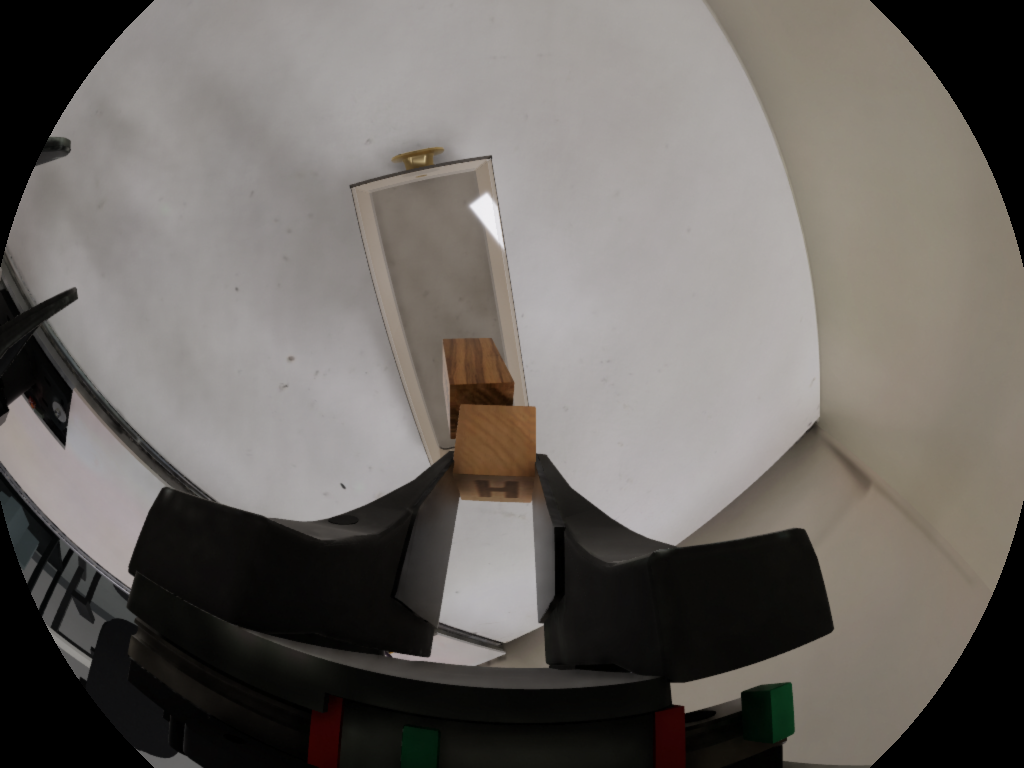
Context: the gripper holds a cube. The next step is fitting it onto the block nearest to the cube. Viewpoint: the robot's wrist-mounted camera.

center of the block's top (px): x=481, y=411
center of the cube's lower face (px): x=498, y=424
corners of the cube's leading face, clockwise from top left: x=460, y=403, x=536, y=405, x=532, y=441, x=467, y=439
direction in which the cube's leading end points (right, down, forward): [0.03, -0.80, 0.60]
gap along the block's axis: 15 mm
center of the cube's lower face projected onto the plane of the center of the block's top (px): x=492, y=406
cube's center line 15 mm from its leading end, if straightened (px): x=506, y=445
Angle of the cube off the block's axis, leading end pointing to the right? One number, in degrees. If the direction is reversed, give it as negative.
19
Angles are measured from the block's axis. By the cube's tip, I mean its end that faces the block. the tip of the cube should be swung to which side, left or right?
left
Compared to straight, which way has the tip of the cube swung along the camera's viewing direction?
Toward the camera
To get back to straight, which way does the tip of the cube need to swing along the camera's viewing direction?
Away from the camera
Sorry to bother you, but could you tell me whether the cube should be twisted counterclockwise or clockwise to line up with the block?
Clockwise
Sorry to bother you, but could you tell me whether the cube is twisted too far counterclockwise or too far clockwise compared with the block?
Counterclockwise
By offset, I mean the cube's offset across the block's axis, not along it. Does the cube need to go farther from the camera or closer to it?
Farther from the camera, by 1 mm.
